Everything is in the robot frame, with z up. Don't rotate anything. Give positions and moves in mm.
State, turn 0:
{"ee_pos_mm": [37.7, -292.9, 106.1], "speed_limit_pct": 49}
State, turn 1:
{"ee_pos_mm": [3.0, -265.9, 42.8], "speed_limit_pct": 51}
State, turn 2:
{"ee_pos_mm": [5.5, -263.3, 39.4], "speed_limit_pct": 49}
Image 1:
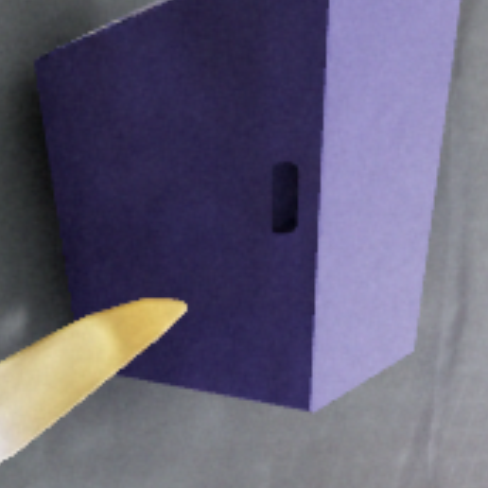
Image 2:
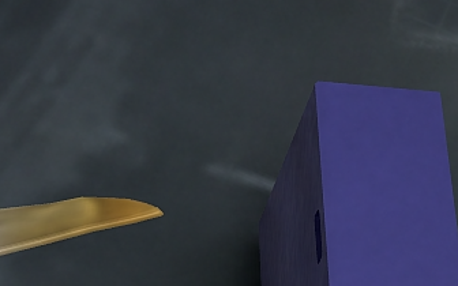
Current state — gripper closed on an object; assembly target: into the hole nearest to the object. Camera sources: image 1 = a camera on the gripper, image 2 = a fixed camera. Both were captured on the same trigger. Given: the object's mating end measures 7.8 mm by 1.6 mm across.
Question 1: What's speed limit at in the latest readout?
49%

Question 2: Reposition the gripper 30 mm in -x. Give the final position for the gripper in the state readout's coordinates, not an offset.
[-24.5, -263.3, 39.4]
